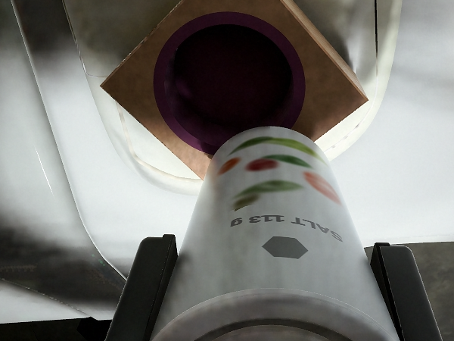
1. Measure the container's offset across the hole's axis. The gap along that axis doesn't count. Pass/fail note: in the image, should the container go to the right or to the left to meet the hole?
To the left

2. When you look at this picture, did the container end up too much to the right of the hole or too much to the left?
right

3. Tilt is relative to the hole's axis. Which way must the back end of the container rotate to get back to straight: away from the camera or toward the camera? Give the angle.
Away from the camera, 9.5°

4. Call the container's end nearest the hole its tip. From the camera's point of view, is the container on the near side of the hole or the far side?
The far side.

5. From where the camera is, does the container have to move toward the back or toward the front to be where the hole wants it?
front
